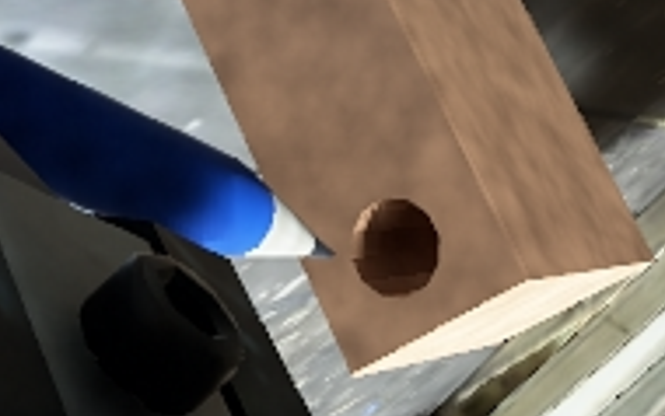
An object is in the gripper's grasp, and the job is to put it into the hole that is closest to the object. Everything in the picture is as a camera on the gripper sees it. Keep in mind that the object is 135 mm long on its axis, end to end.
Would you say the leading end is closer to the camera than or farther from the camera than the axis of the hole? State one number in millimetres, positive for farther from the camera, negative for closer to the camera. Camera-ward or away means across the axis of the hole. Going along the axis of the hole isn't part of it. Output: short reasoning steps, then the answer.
Leading end at (331, 255), hole at (394, 248)
Gap along the axis ≈ 10.6 mm
Pushed straight in, it lands at (393, 249)
Its miss has a component of 1.2 px farther from the camera
Scale that way ≈ 10.34 px/mm
Offset = 1.2 / 10.34 = 0.1 mm
Answer: 0.1

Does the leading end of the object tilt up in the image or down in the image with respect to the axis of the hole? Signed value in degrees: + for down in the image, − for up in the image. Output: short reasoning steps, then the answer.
Leading end at (331, 255)
30 mm back along its center line: (79, 145)
If it were straight, that would be at (100, 279)
The difference has a component of 136.0 px up in the image
At about 15.24 px/mm, that's 136.0 / 15.24 = 8.9 mm
Its rear end leans asin(8.9 / 30) = 17° that way, so its leading end points down in the image
Answer: 17

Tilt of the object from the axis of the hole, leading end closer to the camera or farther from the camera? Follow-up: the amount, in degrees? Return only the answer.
closer, 4 degrees

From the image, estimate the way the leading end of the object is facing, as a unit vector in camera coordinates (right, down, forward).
[0.58, 0.30, 0.76]
